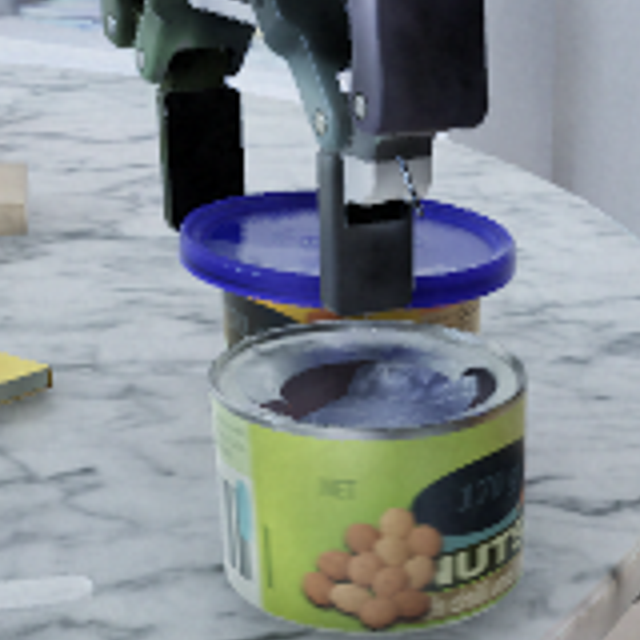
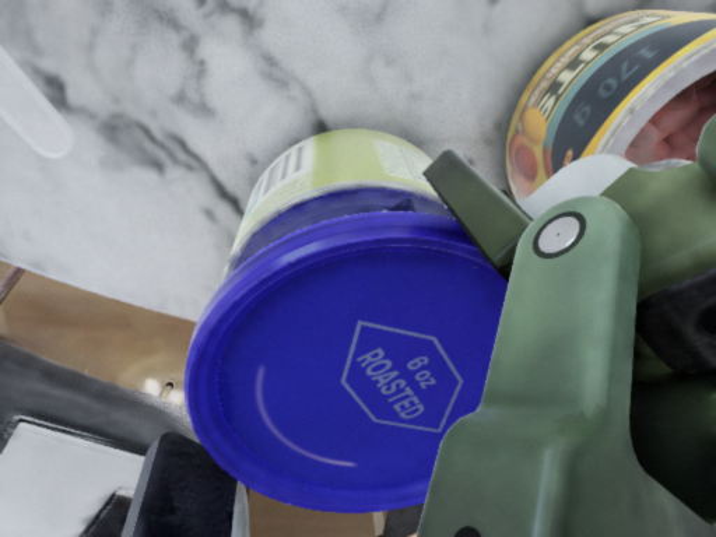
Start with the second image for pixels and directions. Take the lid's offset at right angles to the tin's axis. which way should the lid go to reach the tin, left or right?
left
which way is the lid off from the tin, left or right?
right
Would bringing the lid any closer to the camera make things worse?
Yes
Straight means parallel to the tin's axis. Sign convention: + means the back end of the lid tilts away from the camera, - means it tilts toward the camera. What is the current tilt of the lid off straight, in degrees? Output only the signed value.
+2
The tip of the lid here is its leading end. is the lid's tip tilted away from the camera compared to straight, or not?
no
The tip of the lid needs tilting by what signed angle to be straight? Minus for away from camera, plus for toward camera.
-2°
